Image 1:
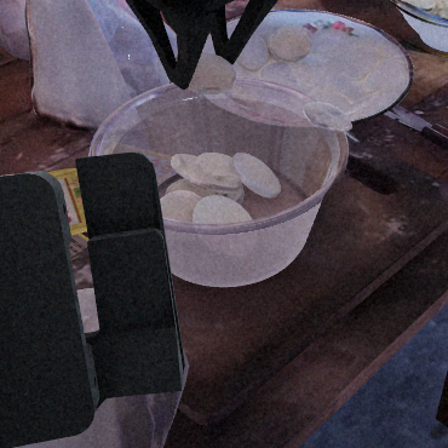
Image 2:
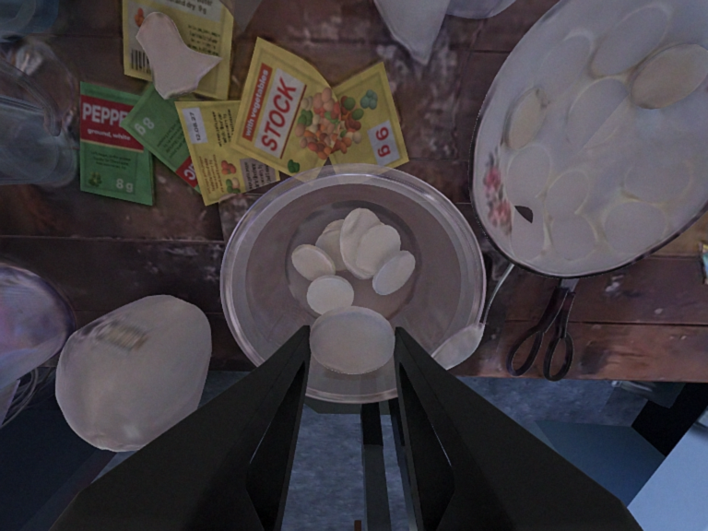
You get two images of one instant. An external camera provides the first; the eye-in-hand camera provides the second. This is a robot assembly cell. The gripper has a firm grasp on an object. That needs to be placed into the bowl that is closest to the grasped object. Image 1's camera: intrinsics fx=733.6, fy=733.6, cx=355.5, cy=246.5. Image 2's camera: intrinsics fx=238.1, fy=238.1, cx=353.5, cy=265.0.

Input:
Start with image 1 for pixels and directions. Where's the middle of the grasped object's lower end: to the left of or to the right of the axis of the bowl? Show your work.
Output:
Leading end at (204, 76), bowl at (221, 142)
Gap along the axis ≈ 49.6 mm
Pushed straight in, it lands at (210, 137)
Its miss has a component of 10.5 px left
Scale that way ≈ 1.44 px/mm
Offset = 10.5 / 1.44 = 7.3 mm
So: Left
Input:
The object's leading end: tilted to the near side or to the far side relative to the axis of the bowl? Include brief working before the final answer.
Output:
Leading end at (204, 76)
10 mm back along its center line: (205, 63)
If it were straight, that would be at (203, 62)
The difference has a component of 1.1 px to the near side
At about 0.79 px/mm, that's 1.1 / 0.79 = 1.4 mm
Its tail end leans asin(1.4 / 10) = 8° that way, so its leading end points to the far side
So: Far side
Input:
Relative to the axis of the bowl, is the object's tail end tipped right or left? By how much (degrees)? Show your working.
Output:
Leading end at (204, 76)
10 mm back along its center line: (205, 63)
If it were straight, that would be at (203, 62)
The difference has a component of 2.2 px right
At about 1.56 px/mm, that's 2.2 / 1.56 = 1.4 mm
Its tail end leans asin(1.4 / 10) = 8° that way, so its leading end points left
So: Right, 8 deg
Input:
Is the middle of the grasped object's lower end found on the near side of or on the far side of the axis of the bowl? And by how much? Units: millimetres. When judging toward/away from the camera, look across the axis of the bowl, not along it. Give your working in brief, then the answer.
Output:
Image 1: leading end at (204, 76), bowl at (221, 142)
Image 2: leading end at (352, 338), bowl at (353, 305)
Let g be the gap along the axis, d the offset away from image 1's camera, and s the offset to the right in image 1
s ≈ -7.3 mm
In image 1 it looks 44.4 mm out along the axis: 0.81 g + 0.59 d + 0.01 s = 44.4
In image 2 it looks 15.1 mm out along the axis: 0.49 g - 0.65 d + 0.58 s = 15.1
Solving: g = 49.4 mm, d = 7.5 mm
So: Far side, 7.5 mm
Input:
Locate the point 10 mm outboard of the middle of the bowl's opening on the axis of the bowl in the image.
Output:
(220, 131)
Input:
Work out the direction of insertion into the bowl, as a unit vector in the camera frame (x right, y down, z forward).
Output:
[-0.06, 0.72, 0.70]
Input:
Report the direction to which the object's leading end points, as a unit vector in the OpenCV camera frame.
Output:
[-0.23, 0.62, 0.75]
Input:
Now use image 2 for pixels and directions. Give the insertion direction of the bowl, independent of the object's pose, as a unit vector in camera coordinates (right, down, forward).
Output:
[0.00, -0.33, 0.94]
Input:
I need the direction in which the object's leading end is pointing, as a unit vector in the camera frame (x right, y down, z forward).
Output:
[-0.02, -0.51, 0.86]
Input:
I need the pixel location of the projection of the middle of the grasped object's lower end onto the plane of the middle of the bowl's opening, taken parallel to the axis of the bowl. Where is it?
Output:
(352, 291)
